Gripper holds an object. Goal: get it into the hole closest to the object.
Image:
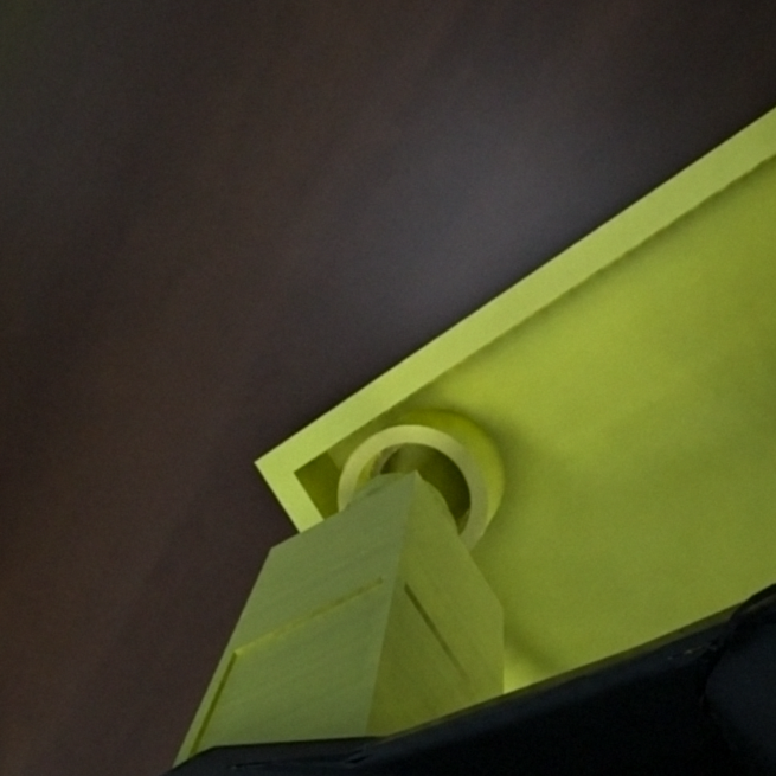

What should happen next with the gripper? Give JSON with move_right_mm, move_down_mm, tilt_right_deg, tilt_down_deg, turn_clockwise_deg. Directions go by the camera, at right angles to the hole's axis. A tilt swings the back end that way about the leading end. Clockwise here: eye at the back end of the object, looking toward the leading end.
{"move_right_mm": -0.1, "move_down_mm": -0.8, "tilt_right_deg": -8, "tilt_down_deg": -10, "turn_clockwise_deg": 0}
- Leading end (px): (398, 519)
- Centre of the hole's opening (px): (411, 501)
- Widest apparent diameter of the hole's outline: 119 px
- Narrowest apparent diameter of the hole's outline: 114 px
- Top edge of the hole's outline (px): (413, 442)
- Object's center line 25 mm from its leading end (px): (385, 577)
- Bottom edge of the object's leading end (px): (397, 566)
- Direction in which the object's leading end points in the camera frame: [0.15, -0.47, 0.87]
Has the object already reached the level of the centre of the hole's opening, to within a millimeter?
No
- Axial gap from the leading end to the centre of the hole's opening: 12.5 mm
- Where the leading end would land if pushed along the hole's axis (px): (411, 505)
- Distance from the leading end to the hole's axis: 0.8 mm
